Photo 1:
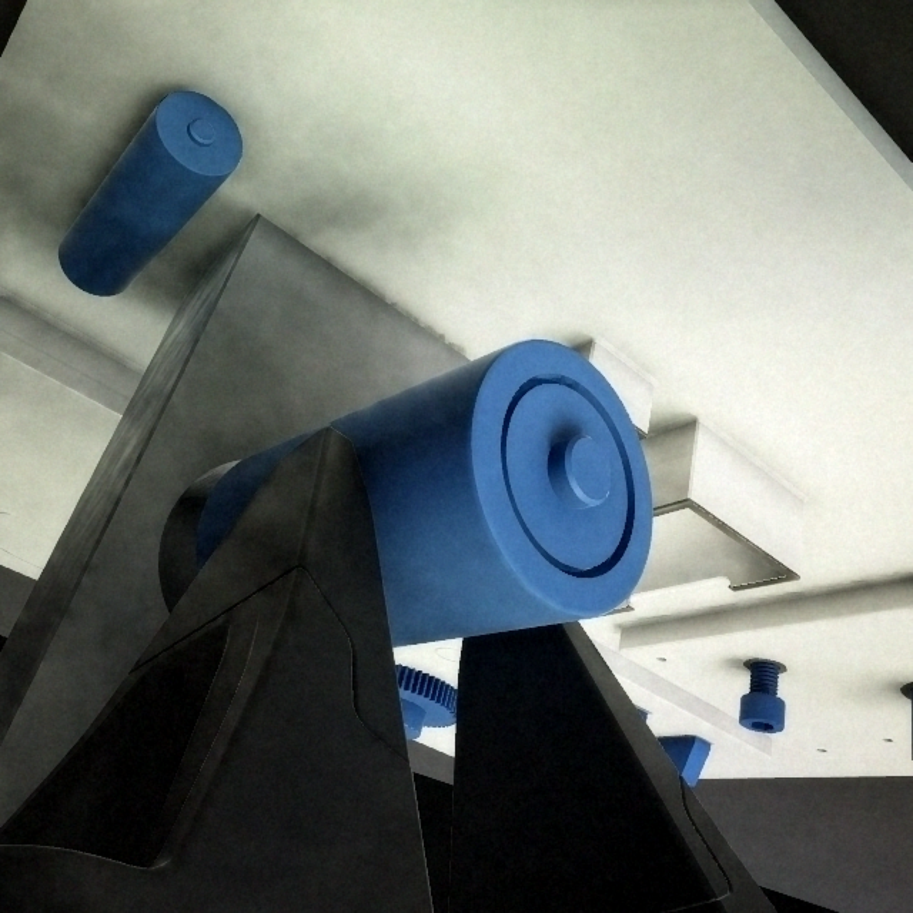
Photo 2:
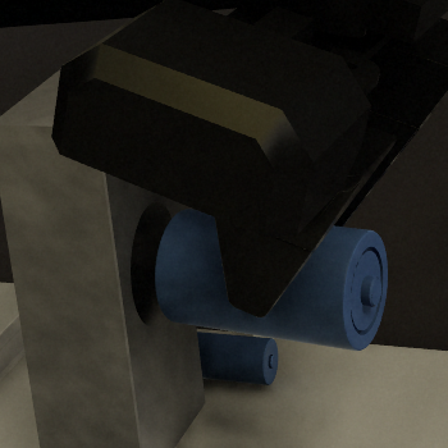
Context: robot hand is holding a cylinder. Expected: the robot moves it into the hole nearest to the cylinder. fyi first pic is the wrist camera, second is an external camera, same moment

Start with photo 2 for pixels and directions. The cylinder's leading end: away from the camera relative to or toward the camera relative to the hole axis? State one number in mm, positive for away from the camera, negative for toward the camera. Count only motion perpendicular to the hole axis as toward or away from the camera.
0.5
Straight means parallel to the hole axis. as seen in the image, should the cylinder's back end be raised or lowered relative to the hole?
it should be raised.
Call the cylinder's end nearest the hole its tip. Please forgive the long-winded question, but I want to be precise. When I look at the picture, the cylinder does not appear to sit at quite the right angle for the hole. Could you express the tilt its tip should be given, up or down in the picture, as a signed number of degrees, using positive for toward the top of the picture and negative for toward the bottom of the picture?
-4°
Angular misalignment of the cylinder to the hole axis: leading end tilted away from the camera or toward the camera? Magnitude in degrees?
Away, 6°
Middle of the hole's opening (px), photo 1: (268, 566)
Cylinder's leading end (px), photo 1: (287, 555)
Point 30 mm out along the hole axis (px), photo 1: (364, 525)
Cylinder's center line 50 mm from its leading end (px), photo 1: (521, 487)
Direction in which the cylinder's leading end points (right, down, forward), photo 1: [-0.69, 0.24, 0.68]
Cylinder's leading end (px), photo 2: (179, 265)
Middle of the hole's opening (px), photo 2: (154, 264)
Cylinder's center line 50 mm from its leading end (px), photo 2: (339, 287)
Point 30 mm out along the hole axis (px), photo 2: (251, 269)
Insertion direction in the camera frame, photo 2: [-0.90, -0.02, 0.44]
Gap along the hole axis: 7.6 mm
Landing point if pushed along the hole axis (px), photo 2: (155, 263)
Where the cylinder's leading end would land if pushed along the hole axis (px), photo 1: (266, 564)
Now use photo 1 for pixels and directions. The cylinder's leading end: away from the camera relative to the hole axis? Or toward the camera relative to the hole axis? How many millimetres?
Toward, 0.2 mm
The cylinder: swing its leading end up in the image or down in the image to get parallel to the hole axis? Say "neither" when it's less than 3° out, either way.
Down
